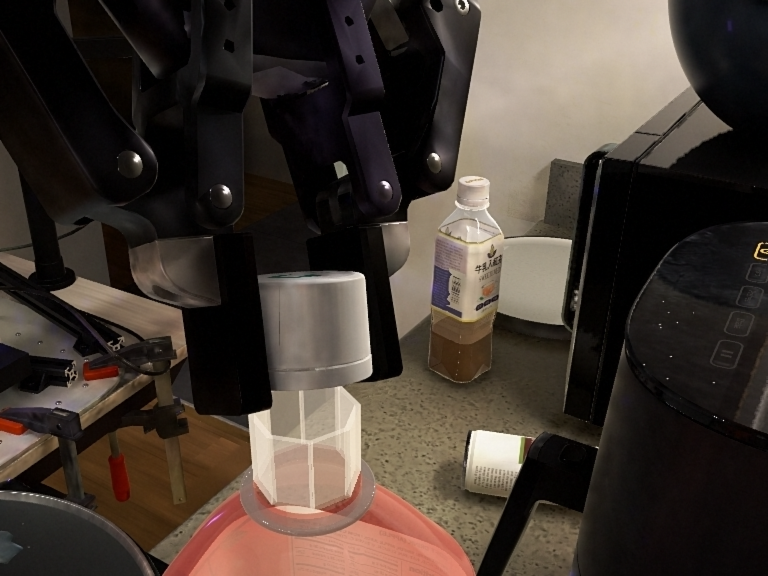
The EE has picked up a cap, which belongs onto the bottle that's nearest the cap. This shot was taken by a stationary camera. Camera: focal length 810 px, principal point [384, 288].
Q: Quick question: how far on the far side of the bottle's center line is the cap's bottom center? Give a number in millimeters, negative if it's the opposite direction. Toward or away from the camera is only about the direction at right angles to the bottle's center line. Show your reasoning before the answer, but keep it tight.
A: Bottom at [303, 376], bottle at [304, 409]
Gap along the axis ≈ 9.4 mm
Pushed straight on, it lands at [304, 410]
Its miss has a component of 0.6 px to the near side
Scale that way ≈ 2.53 px/mm
Offset = 0.6 / 2.53 = 0.2 mm
=> -0.2

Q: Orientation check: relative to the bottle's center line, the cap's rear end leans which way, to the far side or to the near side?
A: far side
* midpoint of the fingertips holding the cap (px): [303, 397]
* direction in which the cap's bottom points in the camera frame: [0.05, 0.99, 0.10]
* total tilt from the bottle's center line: 22°
